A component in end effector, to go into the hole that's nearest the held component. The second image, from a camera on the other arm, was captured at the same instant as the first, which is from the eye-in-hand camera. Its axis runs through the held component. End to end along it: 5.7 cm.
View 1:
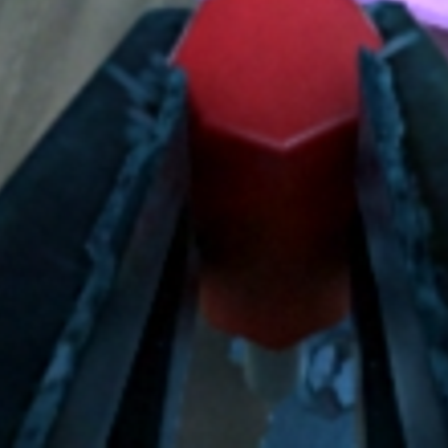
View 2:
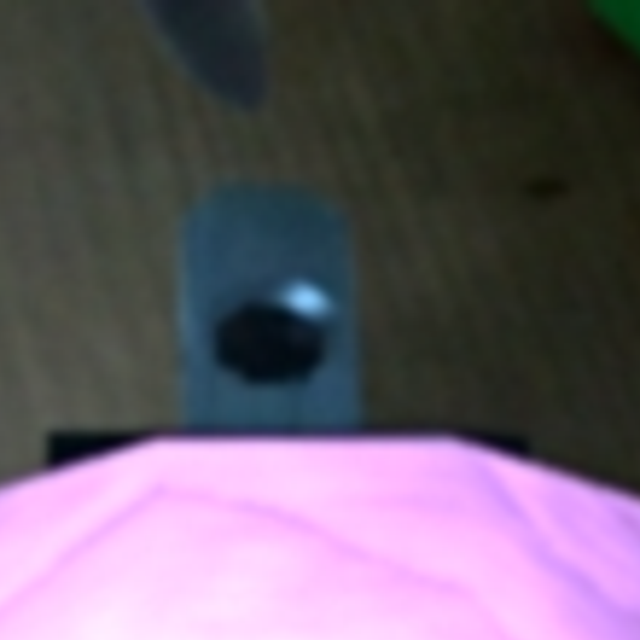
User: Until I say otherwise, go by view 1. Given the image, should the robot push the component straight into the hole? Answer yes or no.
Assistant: No. Swing the component's rear end 22° toward the bottom of the picture and 20° to the far side, pivoting on its leading end. Shift the component 4 mm toward the top of the picture and 1 mm to the far side. Then slide it straight in.
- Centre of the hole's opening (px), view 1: (331, 371)
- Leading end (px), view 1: (272, 395)
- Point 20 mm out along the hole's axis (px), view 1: (250, 337)
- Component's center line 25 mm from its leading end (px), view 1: (275, 272)
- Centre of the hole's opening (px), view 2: (270, 332)
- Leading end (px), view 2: (251, 94)
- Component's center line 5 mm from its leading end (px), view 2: (226, 50)
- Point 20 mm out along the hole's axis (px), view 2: (279, 50)
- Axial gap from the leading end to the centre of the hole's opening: 14 mm
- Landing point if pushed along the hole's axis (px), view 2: (247, 284)
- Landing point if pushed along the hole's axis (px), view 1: (328, 415)
